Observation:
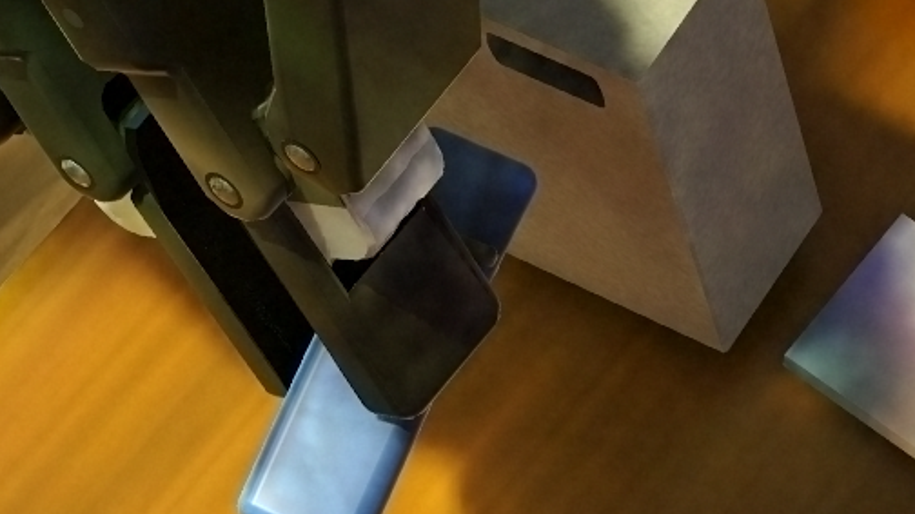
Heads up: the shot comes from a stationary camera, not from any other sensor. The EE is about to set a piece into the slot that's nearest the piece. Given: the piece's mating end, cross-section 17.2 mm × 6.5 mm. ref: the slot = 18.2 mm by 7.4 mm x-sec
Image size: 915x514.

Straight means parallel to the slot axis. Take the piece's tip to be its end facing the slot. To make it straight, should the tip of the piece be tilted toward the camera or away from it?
The tip should be tilted 5° away from the camera.

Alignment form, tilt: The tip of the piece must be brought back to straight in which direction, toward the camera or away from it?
The tip must be brought back 5° away from the camera.

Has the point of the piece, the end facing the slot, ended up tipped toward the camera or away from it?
Toward the camera

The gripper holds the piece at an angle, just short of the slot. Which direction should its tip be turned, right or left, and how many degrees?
Right, 9 degrees

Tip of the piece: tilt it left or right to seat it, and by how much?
Right by 9°
